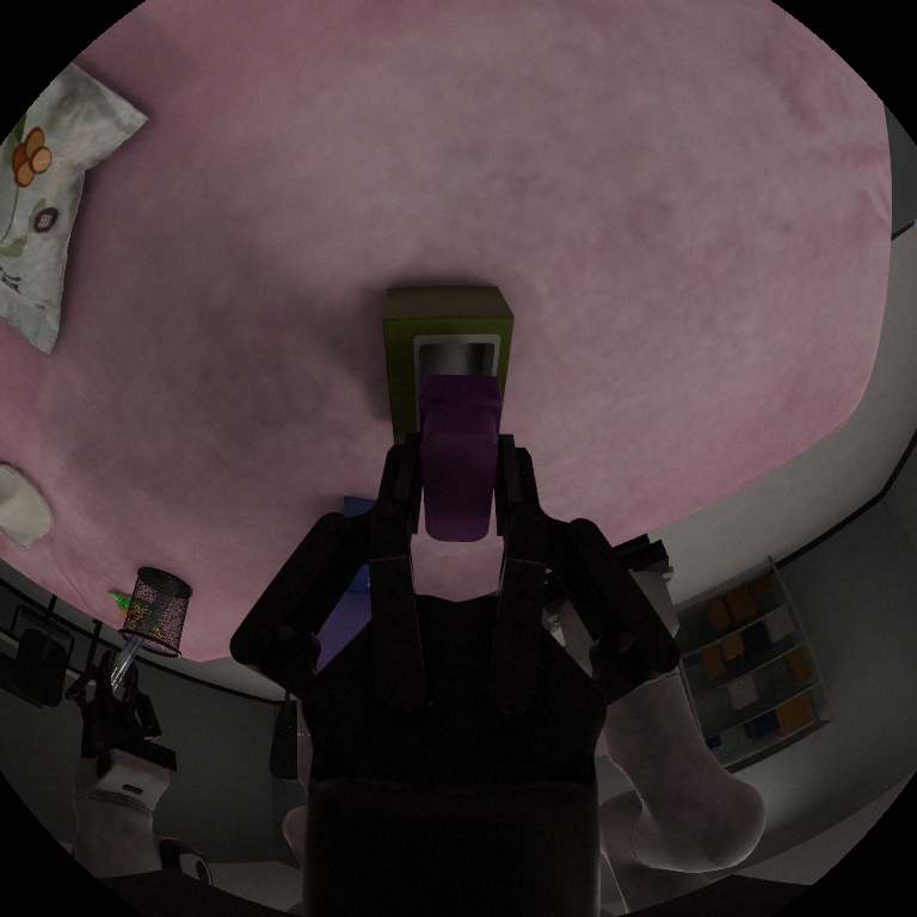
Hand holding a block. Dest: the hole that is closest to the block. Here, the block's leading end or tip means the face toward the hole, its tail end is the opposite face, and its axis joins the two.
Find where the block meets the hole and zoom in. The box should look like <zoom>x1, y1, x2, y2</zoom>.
<zoom>340, 250, 640, 550</zoom>
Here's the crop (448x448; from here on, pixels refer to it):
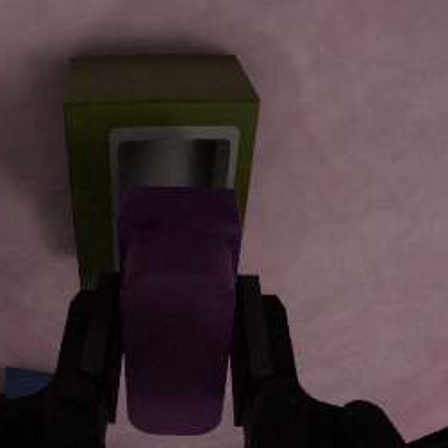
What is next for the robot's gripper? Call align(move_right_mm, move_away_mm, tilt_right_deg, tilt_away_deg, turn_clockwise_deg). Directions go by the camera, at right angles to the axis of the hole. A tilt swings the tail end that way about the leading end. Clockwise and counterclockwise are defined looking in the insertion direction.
align(0.6, 0.3, 6, 7, 0)
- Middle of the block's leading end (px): (178,278)
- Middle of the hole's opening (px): (171,226)
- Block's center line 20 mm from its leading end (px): (177,321)
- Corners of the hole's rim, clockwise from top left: (117,141), (231,139), (214,294), (122,298)
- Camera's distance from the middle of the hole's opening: 19.3 cm
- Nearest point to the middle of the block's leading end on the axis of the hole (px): (180,279)
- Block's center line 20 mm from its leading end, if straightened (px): (185,327)
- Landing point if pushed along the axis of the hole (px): (169,225)
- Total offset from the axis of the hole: 0.7 mm
